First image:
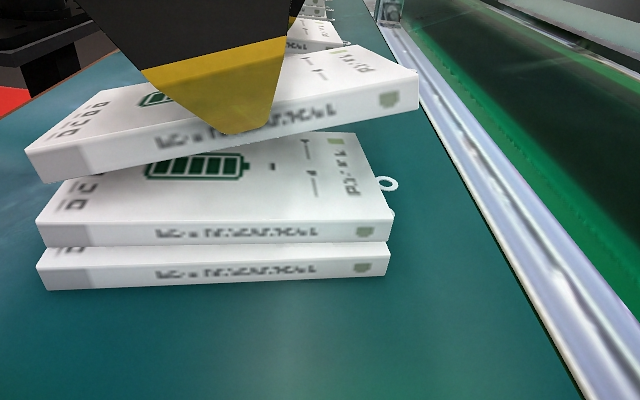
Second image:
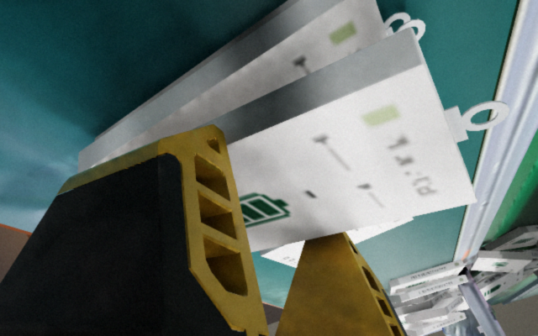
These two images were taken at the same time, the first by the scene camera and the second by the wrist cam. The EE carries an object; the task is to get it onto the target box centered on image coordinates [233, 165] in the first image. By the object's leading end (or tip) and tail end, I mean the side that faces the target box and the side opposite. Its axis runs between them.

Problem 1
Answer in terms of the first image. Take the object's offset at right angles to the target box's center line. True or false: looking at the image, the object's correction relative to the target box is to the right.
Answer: False
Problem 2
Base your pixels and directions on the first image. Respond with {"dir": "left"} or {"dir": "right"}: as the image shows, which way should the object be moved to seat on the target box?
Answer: {"dir": "left"}
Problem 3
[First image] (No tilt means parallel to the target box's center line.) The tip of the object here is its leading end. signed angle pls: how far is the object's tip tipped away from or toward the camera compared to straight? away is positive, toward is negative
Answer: -7°
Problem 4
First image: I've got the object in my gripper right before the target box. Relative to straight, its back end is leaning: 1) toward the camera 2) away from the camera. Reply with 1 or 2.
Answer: 2
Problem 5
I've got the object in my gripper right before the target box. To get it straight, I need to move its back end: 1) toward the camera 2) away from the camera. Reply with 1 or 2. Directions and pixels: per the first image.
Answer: 1
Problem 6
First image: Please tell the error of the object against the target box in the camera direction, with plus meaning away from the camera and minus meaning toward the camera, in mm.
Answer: +5.7 mm
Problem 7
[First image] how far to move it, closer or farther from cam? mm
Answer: closer, 5.7 mm
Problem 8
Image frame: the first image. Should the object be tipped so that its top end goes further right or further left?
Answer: right
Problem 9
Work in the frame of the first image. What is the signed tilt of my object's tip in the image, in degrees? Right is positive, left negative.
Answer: 12°
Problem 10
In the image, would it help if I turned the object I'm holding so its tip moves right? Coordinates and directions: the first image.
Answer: No
